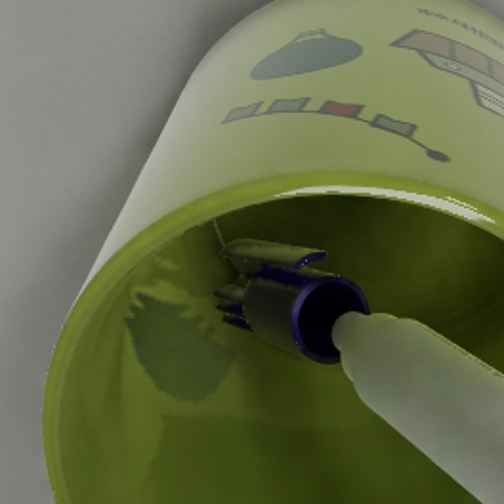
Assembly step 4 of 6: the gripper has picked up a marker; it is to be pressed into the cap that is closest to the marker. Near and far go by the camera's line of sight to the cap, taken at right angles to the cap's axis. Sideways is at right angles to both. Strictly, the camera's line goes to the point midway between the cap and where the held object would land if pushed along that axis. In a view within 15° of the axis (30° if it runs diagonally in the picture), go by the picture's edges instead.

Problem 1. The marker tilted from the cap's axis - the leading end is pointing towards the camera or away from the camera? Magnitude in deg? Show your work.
If it were straight, the marker would be seen about 28° from end-on
It's seen about 24° from end-on
Its back end leans 28 - 24 = 4° towards the camera, so its leading end points away from the camera
Answer: 4 degrees away
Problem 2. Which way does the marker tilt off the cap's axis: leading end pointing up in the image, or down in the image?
up
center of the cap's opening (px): (332, 320)
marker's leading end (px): (337, 322)
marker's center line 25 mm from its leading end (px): (389, 360)
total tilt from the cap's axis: 9 degrees
